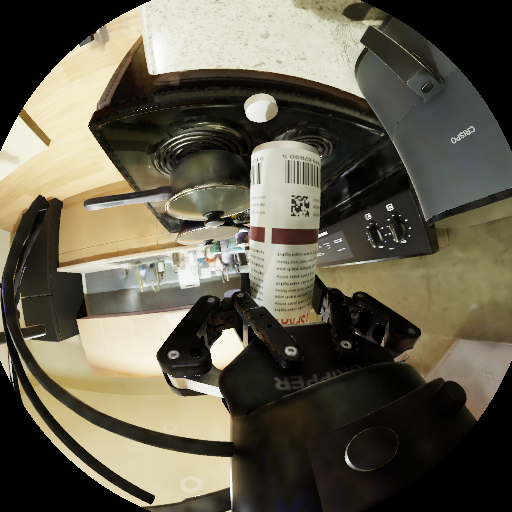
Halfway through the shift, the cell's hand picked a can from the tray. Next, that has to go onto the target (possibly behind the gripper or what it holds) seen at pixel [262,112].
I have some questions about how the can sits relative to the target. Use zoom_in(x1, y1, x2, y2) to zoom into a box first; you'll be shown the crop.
zoom_in(200, 60, 410, 270)
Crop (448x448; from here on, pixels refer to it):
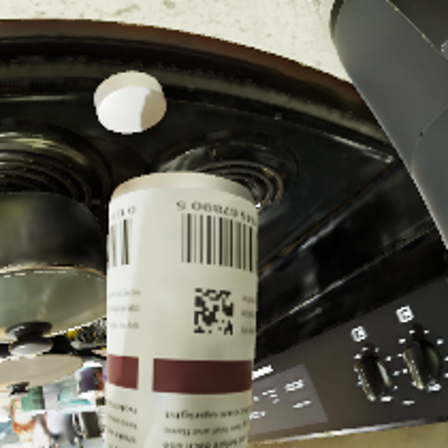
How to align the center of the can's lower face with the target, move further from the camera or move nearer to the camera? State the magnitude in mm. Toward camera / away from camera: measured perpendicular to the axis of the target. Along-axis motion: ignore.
15 mm nearer
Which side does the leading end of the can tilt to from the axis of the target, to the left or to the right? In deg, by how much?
14° right
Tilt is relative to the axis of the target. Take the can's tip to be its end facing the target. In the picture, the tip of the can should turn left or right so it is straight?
left
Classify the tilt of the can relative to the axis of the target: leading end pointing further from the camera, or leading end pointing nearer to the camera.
nearer
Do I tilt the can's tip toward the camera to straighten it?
No.
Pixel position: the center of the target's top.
(132, 111)
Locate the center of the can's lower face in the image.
(183, 195)
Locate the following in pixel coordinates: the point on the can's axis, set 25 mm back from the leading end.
(182, 260)
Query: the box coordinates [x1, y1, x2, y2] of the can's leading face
[113, 170, 252, 213]
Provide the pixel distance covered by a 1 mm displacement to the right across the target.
2.7
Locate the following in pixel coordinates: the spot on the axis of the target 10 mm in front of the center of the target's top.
(137, 128)
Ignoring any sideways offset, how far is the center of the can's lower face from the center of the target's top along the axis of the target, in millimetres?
35 mm
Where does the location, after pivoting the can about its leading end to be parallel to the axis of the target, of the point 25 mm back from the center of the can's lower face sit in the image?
(199, 253)
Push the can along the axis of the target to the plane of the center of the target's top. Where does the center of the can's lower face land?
(162, 130)
